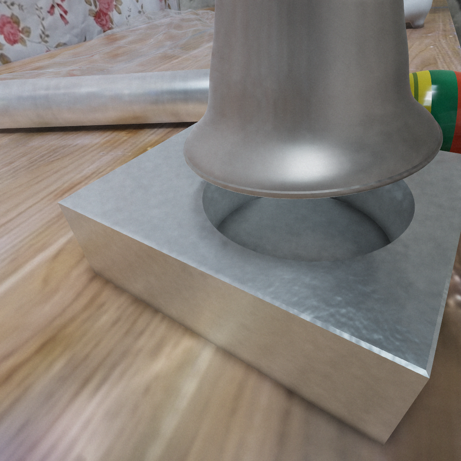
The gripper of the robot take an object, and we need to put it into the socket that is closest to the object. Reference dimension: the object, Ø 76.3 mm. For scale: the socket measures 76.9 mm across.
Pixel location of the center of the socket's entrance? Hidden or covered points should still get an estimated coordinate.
(302, 189)

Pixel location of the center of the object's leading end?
(302, 135)

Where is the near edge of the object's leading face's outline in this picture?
(296, 202)

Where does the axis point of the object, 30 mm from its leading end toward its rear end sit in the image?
(302, 25)

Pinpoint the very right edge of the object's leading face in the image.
(436, 129)

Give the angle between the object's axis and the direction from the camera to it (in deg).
67°

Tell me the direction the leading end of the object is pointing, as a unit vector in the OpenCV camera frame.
[0.14, 0.78, 0.61]

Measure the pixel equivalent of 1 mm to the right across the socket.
2.7

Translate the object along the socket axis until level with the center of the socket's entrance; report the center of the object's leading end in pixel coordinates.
(297, 198)

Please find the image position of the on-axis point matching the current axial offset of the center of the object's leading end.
(307, 127)

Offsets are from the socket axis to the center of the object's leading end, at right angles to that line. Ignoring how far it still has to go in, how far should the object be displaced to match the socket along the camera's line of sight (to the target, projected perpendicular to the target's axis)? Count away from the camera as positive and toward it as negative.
+6 mm

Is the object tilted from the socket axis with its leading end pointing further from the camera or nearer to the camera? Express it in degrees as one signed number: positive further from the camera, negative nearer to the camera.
-1

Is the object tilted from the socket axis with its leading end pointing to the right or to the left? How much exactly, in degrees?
Right, 4°

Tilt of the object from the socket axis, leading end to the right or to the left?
Right
